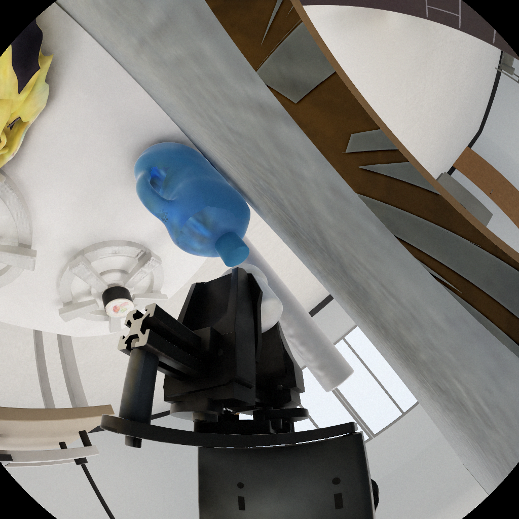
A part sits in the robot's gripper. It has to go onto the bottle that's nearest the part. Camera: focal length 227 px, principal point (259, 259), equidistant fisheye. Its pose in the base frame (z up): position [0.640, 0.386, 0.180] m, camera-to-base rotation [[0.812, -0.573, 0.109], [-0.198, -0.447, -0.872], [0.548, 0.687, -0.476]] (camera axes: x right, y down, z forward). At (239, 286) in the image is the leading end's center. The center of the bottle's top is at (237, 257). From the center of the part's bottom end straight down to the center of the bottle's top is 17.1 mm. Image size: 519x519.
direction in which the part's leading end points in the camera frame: [-0.48, -0.46, 0.75]
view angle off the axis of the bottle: 57.8 deg
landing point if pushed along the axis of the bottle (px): (222, 261)
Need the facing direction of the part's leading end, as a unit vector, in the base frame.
[-0.04, -0.35, -0.94]
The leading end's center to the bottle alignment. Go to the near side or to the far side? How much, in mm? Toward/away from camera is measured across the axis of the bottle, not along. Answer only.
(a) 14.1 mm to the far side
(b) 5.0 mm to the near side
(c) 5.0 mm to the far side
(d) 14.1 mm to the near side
c
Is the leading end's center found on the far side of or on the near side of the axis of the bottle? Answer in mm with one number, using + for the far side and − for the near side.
-5.0
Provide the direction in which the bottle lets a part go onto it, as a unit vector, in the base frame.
[0.00, 0.00, -1.00]
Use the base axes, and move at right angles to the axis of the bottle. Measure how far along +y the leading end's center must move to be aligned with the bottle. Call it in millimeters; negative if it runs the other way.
-5.0
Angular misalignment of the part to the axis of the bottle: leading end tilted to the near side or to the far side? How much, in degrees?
far side, 20.5 deg
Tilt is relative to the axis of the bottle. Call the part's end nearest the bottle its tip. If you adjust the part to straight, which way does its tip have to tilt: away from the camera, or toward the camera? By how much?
Toward the camera, 20.5 degrees
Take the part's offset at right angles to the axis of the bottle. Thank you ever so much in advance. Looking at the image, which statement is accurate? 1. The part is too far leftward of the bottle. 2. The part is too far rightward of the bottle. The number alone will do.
1
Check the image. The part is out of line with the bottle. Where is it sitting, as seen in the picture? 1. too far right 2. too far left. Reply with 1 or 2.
2
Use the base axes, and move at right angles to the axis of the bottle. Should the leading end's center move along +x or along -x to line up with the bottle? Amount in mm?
+x, 8.0 mm
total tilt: 20.6 deg
